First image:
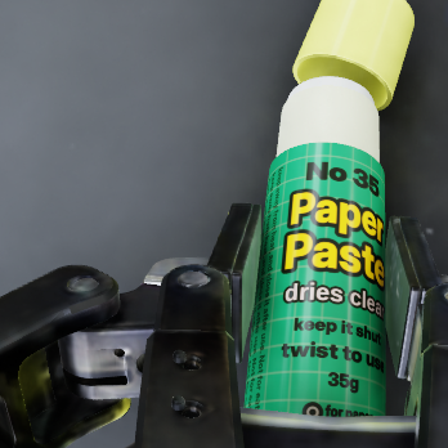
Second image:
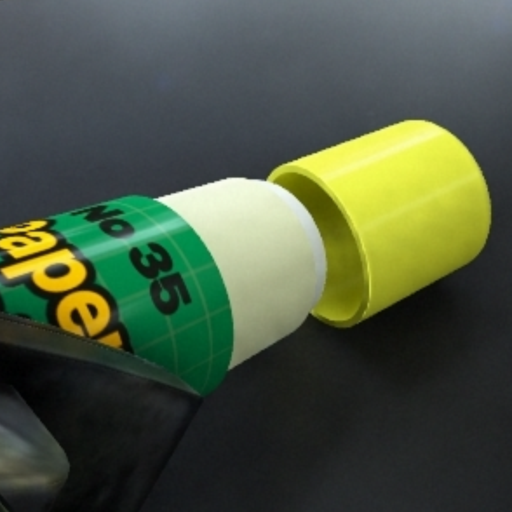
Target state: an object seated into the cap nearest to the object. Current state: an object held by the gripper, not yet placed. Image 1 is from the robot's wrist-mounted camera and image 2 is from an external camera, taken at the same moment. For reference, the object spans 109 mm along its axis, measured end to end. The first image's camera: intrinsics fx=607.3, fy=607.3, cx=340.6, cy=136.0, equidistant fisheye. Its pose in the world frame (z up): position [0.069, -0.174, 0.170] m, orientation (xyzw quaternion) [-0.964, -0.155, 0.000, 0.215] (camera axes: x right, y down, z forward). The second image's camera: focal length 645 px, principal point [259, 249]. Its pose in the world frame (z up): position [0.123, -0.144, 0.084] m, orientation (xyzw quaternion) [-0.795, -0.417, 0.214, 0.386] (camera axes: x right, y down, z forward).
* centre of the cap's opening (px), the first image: [341, 85]
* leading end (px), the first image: [330, 105]
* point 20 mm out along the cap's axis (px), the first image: [320, 144]
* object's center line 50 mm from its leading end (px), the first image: [322, 266]
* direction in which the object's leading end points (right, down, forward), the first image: [0.03, -0.79, 0.62]
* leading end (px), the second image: [267, 252]
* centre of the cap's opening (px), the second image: [310, 248]
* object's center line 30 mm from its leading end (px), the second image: [124, 313]
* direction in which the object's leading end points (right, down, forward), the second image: [0.64, -0.27, 0.72]
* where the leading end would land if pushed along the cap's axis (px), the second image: [308, 234]
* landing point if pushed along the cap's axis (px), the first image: [340, 80]
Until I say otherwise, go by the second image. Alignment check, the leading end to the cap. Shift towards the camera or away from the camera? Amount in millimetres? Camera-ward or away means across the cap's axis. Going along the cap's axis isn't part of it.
away, 1.4 mm
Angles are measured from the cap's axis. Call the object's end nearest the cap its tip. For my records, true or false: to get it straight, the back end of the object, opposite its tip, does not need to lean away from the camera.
False
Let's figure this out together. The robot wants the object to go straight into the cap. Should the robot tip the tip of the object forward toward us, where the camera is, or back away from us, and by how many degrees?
Forward toward us, 20 degrees.
